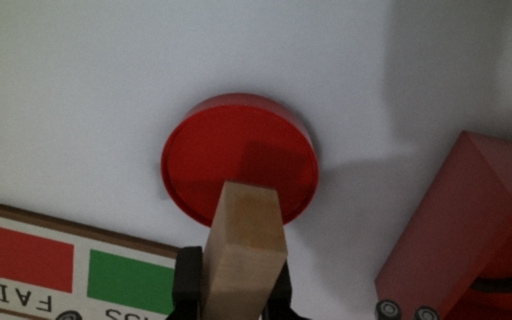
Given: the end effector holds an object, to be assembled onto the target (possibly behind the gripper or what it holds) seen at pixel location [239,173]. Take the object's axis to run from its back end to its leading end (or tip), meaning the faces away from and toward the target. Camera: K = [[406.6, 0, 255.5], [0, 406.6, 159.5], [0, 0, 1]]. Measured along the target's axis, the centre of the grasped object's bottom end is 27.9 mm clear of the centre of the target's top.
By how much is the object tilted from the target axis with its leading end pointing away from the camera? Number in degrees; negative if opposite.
2
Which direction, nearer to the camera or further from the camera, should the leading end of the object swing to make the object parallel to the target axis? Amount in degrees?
2° nearer
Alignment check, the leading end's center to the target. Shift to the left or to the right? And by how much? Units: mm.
1.3 mm left
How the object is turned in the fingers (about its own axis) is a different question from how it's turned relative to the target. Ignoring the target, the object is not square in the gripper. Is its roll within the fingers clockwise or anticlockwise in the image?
Clockwise
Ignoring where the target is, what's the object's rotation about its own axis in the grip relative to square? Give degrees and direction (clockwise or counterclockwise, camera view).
13° clockwise
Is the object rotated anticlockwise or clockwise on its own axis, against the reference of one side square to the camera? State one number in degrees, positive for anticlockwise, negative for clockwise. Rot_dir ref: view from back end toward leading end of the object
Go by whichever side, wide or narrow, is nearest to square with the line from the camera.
-16
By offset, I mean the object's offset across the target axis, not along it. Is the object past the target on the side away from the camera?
Yes
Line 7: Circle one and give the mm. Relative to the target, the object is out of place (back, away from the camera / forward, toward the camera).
Back, away from the camera, 4.4 mm
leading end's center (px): (233,232)
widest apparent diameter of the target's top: 149 px
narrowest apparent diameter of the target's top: 120 px
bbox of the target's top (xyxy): [165, 106, 313, 228]
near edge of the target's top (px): (249,107)
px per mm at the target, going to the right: 2.5
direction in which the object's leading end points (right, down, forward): [-0.07, -0.55, 0.83]
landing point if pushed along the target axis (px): (241,182)
